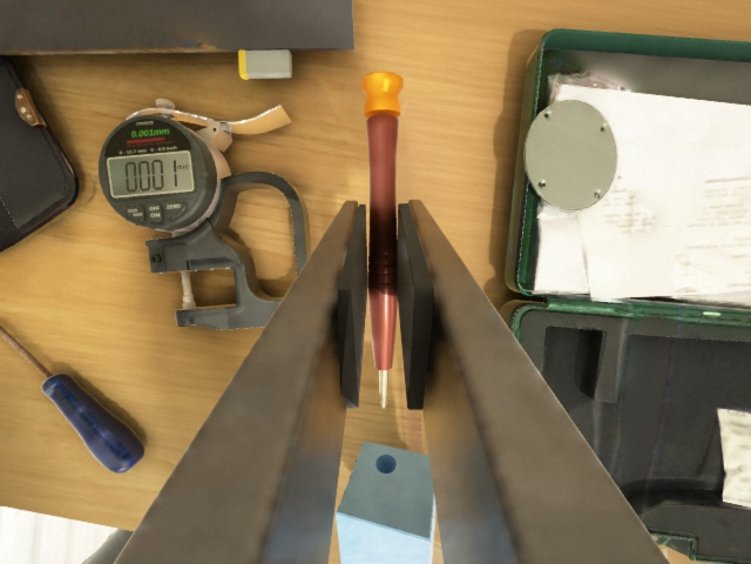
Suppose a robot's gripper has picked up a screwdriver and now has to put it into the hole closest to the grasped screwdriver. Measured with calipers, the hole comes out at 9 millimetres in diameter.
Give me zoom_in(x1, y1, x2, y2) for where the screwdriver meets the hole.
zoom_in(290, 330, 490, 530)
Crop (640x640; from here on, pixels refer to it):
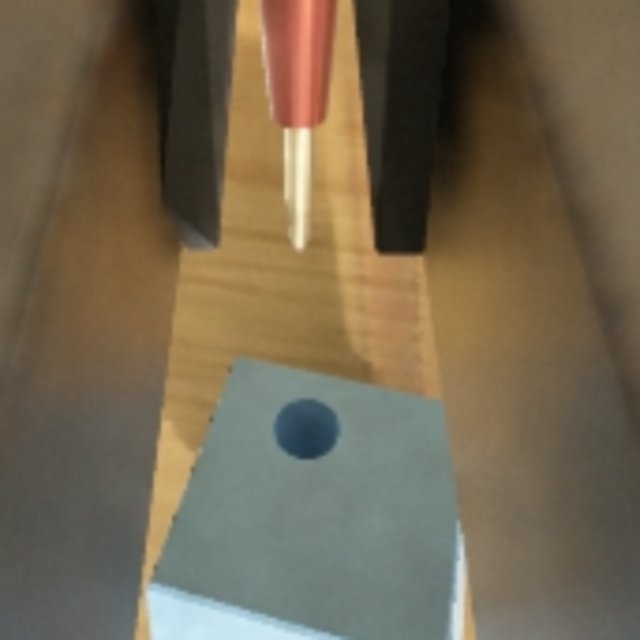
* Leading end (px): x=299, y=254
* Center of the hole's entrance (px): x=306, y=428
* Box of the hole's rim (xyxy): [273, 399, 339, 459]
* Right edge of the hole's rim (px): x=340, y=427
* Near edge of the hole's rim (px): x=307, y=459
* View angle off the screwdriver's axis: 49°
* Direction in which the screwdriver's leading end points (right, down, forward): [0.01, 0.96, 0.29]
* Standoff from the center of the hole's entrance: 3.15 cm
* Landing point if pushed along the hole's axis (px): x=306, y=449
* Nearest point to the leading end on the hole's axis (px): x=300, y=235
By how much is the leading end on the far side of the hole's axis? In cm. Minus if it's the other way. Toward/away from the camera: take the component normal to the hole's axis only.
-0.31
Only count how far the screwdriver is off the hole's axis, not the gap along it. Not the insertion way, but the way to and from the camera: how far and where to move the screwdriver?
3.1 mm farther from the camera
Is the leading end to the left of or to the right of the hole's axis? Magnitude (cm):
0.02 cm left
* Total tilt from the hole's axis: 2°
